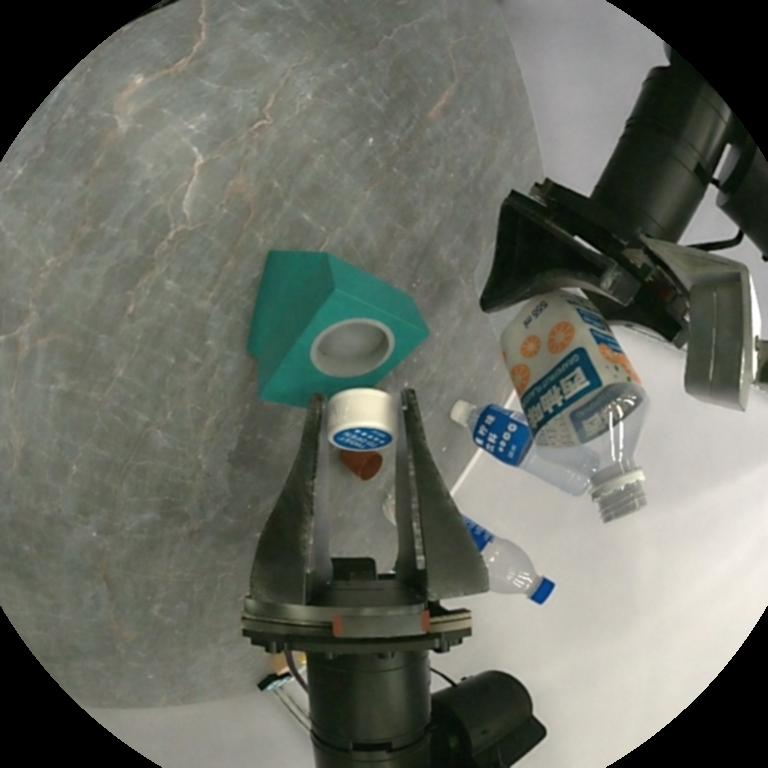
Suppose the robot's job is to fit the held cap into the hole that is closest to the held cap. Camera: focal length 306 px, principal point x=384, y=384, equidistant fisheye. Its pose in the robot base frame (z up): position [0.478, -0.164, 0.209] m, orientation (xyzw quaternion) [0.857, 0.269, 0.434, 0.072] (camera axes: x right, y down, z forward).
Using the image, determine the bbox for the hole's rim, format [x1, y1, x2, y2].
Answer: [315, 322, 389, 373]
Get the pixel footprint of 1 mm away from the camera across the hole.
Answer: 1.5
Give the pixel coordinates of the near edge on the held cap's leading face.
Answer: x=357, y=388
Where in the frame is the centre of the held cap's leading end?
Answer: x=362, y=406
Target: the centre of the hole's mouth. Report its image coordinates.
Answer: x=353, y=350
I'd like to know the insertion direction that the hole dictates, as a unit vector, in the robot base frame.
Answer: [0.00, 0.60, -0.80]
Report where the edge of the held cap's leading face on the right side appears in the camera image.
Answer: x=397, y=404
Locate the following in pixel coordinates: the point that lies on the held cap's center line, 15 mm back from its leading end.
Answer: x=362, y=438
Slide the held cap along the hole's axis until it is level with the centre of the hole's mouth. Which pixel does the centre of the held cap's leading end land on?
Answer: x=352, y=367
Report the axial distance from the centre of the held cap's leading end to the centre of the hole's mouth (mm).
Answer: 23 mm
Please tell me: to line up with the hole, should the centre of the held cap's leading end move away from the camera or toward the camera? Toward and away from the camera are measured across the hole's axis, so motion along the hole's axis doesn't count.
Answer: toward
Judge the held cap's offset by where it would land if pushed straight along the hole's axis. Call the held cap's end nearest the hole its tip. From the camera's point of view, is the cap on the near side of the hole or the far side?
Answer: The far side.
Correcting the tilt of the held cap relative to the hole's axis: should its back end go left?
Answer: no
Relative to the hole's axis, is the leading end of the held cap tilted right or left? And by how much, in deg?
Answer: right, 13 deg
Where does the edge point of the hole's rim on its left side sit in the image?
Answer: x=317, y=359
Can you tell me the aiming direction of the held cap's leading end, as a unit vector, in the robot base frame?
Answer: [0.07, 0.76, -0.65]
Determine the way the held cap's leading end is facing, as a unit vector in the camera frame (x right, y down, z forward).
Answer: [-0.03, -0.84, 0.54]
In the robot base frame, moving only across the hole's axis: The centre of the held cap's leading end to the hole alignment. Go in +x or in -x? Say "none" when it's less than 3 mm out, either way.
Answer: -x
